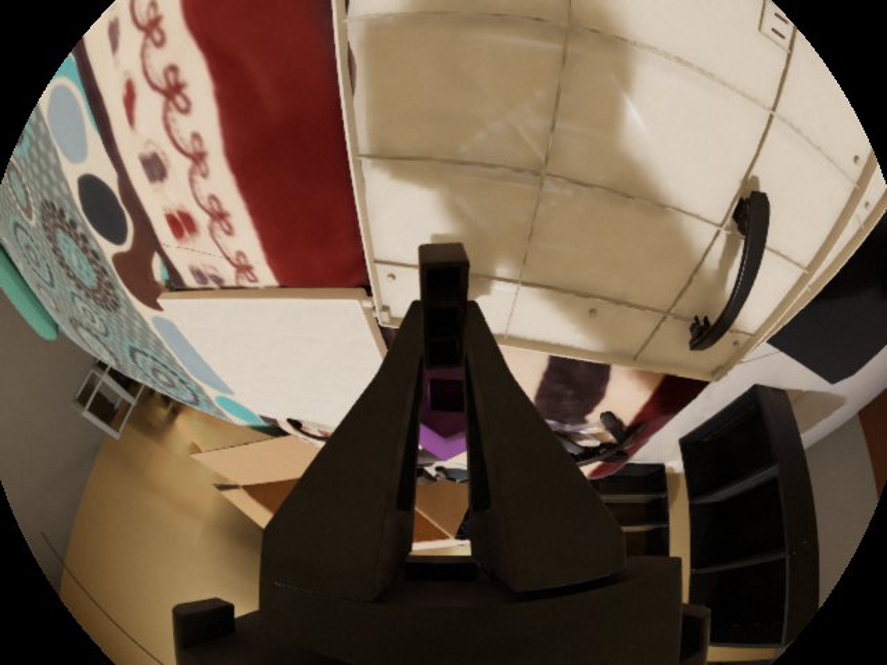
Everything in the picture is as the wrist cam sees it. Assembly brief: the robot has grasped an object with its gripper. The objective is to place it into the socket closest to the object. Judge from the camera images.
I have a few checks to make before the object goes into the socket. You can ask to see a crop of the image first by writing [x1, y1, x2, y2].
[320, 220, 580, 480]
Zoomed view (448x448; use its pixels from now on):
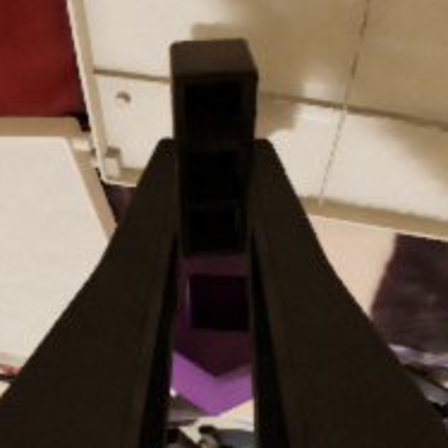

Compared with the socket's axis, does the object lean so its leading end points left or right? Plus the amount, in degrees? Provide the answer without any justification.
0°

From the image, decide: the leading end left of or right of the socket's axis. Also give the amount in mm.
2.6 mm left

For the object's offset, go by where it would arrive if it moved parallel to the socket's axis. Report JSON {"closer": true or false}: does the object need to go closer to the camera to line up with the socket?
{"closer": true}

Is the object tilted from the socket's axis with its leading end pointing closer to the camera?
yes

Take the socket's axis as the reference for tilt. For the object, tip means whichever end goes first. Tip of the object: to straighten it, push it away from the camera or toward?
Away

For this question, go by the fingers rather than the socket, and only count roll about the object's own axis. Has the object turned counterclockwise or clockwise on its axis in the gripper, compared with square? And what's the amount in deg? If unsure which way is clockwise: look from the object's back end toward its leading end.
7° counterclockwise
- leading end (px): (210, 237)
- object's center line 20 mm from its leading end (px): (211, 165)
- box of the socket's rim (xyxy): [182, 272, 258, 332]
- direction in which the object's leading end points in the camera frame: [-0.01, 0.74, 0.68]
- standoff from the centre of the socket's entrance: 25.7 mm
